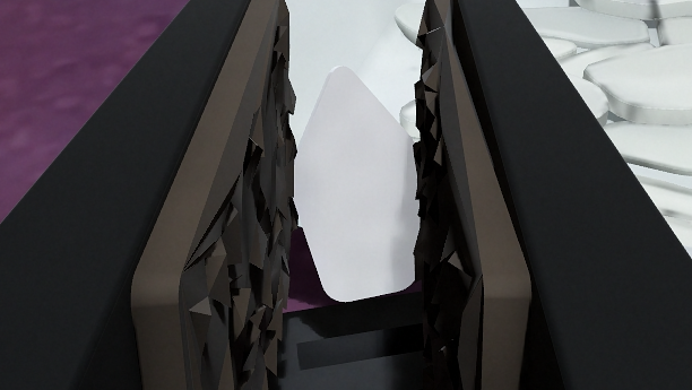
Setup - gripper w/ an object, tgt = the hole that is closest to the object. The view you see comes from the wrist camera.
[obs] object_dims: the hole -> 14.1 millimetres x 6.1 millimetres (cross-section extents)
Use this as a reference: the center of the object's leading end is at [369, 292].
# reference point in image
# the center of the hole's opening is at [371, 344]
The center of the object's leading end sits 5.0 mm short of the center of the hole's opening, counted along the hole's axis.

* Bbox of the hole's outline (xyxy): [296, 320, 451, 370]
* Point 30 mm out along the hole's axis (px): [331, 26]
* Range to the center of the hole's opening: 8.8 cm
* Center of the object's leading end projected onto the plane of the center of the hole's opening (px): [376, 341]
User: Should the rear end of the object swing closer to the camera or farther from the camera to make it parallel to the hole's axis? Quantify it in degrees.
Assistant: 6° closer
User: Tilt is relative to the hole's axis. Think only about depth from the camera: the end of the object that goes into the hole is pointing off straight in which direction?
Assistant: Toward the camera
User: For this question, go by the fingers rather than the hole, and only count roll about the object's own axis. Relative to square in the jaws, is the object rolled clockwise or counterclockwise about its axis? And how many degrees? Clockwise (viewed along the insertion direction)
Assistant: 8° counterclockwise
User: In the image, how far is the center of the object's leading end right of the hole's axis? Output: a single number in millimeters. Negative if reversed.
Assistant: +0.4
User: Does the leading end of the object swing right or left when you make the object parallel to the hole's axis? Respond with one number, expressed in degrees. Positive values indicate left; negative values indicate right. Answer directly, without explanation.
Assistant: 0
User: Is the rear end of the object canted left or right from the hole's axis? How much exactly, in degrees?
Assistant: 0°
